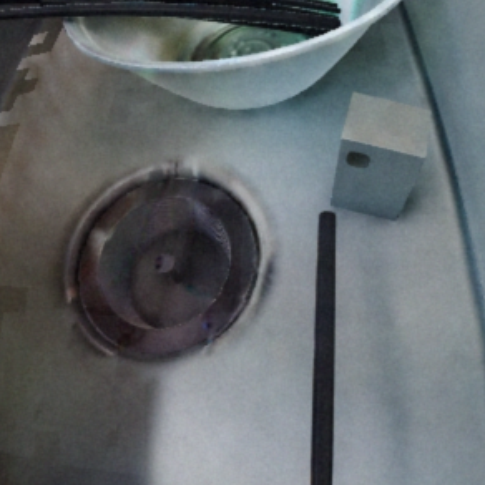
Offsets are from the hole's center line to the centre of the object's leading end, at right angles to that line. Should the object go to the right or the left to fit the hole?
It should go to the right.
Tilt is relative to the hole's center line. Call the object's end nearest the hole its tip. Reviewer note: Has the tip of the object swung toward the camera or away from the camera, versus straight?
The tip has swung 9° away from the camera.
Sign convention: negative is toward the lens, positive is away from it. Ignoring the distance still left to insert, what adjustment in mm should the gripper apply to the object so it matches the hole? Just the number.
-4.8
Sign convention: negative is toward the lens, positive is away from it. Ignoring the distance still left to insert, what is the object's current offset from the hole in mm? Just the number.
4.8
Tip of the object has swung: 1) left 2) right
1
